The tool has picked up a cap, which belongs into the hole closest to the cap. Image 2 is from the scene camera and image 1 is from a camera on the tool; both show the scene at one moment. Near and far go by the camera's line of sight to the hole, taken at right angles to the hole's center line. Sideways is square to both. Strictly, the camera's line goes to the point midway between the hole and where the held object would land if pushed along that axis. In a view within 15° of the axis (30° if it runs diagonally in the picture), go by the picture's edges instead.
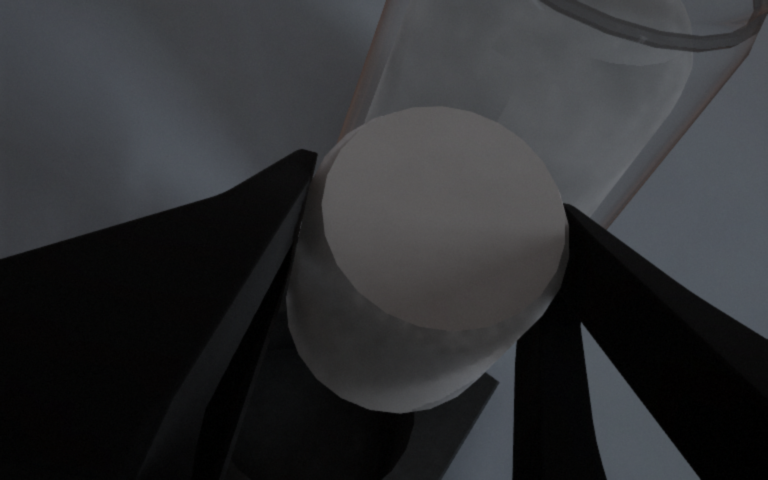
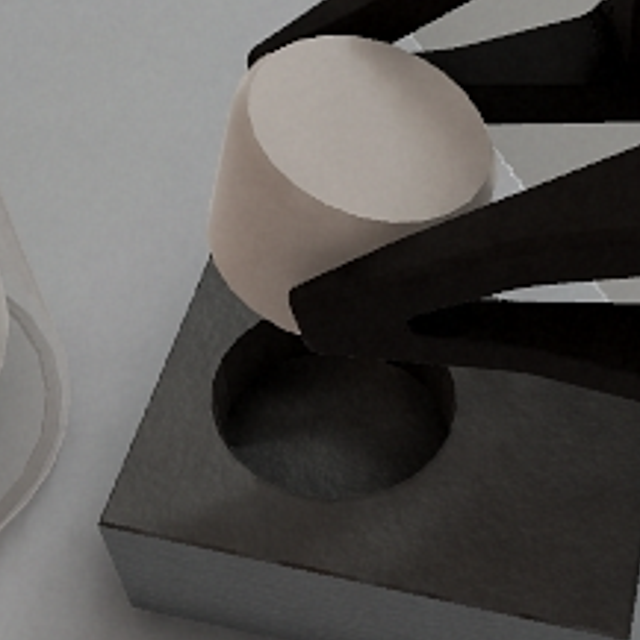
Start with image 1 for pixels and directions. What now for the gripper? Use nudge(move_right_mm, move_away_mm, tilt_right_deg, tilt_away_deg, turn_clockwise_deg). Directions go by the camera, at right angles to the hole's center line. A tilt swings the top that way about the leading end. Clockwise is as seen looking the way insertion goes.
nudge(-4.5, -0.3, 1, 14, 0)
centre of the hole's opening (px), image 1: (317, 396)
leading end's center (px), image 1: (398, 299)
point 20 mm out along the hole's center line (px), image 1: (343, 345)
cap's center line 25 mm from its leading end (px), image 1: (438, 227)
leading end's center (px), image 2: (331, 244)
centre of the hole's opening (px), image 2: (335, 395)
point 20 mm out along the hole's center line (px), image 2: (333, 334)
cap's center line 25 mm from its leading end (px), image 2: (369, 144)
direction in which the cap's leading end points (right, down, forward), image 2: [-0.35, 0.47, 0.81]
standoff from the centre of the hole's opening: 38.5 mm
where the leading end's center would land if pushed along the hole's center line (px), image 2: (336, 374)
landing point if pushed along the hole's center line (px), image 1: (338, 406)
